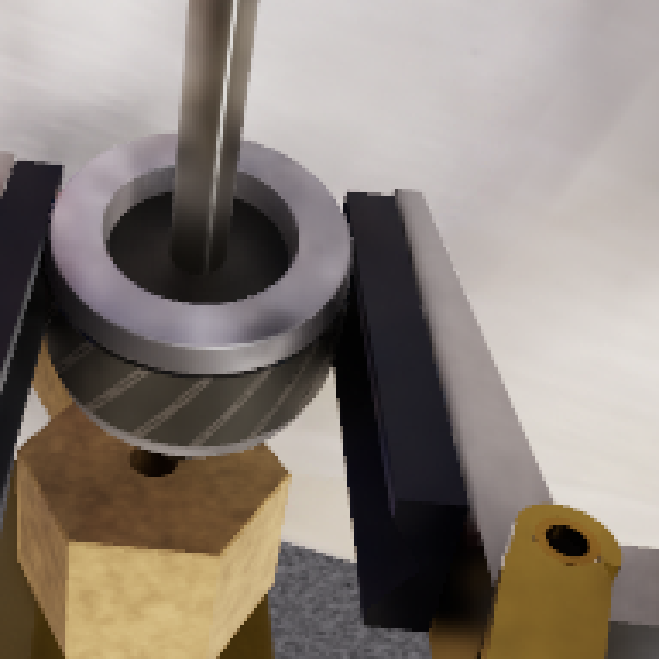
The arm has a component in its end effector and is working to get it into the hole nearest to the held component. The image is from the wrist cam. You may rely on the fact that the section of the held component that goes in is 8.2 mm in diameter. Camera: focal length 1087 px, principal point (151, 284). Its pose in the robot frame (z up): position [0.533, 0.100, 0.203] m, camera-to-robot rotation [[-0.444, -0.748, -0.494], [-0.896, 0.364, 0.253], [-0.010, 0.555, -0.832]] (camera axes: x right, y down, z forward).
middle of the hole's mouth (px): (153, 459)
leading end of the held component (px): (178, 443)
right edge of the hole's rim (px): (178, 462)
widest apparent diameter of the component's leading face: 46 px
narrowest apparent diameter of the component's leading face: 39 px
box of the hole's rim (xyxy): [128, 442, 178, 477]
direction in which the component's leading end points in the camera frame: [-0.04, 0.66, 0.75]
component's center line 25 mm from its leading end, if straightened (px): (189, 330)
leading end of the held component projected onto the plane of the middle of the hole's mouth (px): (177, 459)
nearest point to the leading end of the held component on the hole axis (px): (154, 444)
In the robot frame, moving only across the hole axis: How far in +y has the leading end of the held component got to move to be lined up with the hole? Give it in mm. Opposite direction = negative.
3.7
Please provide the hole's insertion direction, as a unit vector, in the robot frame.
[-0.87, 0.49, 0.00]
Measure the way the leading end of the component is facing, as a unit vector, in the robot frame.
[-0.85, 0.46, -0.25]
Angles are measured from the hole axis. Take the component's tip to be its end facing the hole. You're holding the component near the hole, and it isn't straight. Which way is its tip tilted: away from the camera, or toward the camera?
away
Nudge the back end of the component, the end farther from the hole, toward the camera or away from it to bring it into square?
Away from it
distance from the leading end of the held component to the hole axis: 4.3 mm
